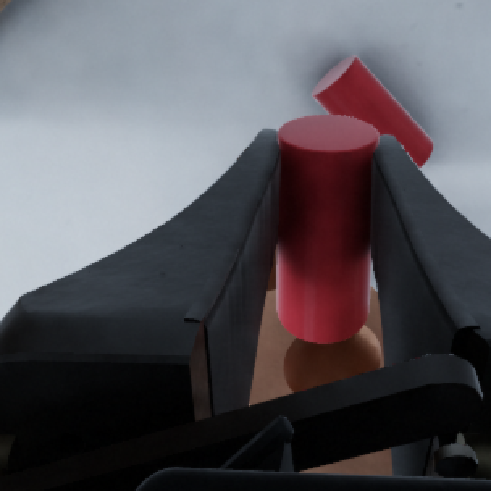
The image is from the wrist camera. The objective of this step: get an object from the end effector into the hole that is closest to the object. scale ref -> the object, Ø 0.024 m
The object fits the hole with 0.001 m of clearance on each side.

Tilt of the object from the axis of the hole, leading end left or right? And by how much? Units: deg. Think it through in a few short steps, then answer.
Leading end at (323, 307)
30 mm back along its center line: (326, 203)
If it were straight, that would be at (303, 204)
The difference has a component of 22.4 px right
At about 4.09 px/mm, that's 22.4 / 4.09 = 5.5 mm
Its rear end leans asin(5.5 / 30) = 11° that way, so its leading end points left
Answer: Left, 11°
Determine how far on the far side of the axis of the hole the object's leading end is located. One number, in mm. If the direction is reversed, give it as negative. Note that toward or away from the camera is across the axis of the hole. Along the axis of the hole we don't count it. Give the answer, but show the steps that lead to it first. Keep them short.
Leading end at (323, 307), hole at (332, 357)
Gap along the axis ≈ 14.1 mm
Pushed straight in, it lands at (331, 351)
Its miss has a component of 5.4 px away from the camera
Scale that way ≈ 3.08 px/mm
Offset = 5.4 / 3.08 = 1.8 mm
Answer: 1.8
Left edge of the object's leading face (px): (276, 311)
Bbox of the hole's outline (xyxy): [283, 318, 381, 403]
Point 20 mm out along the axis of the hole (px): (319, 292)
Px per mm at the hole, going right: 3.8
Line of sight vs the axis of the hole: 45°
